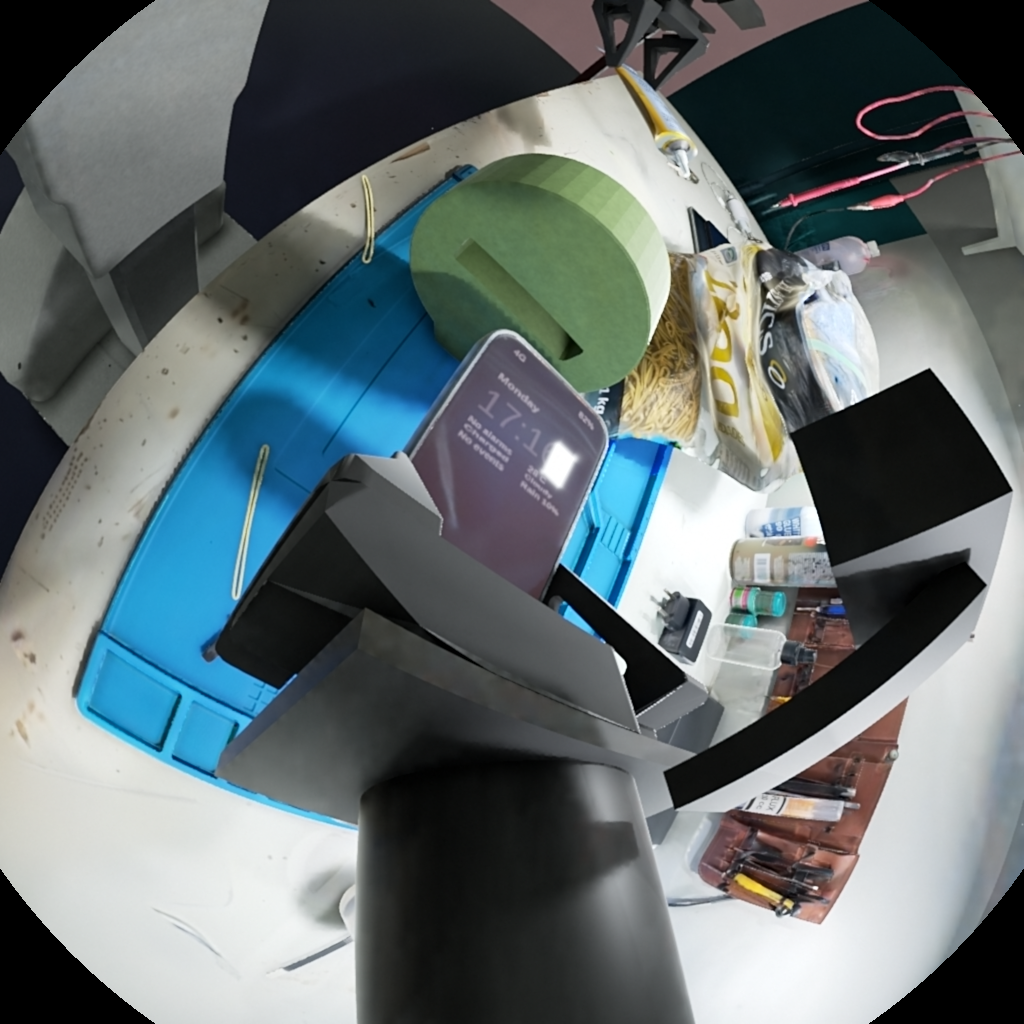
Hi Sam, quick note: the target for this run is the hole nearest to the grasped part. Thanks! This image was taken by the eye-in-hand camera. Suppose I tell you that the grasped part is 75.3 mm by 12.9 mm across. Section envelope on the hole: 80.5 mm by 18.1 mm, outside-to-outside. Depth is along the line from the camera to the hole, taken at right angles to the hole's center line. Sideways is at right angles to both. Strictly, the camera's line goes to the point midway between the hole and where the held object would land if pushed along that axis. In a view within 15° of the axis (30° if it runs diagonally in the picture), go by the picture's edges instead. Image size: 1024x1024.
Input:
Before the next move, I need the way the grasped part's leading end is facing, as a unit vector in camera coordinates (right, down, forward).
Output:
[0.42, -0.84, 0.35]
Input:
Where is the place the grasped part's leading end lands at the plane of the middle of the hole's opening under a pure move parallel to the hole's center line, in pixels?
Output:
(580, 335)
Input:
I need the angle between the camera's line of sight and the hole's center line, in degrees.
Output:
46
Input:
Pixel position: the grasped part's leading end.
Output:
(555, 380)
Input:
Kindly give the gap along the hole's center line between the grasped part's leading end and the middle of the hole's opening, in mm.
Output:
32.7
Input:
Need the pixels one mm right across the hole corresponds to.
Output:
2.0
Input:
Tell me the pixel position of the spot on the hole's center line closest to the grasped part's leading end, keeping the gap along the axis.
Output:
(487, 343)
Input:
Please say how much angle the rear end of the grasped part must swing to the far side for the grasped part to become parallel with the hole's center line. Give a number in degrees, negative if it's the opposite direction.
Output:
1
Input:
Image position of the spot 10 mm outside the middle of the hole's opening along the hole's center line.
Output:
(510, 313)
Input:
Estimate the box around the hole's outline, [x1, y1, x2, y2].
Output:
[451, 236, 585, 362]
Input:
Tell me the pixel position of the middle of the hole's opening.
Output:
(519, 302)
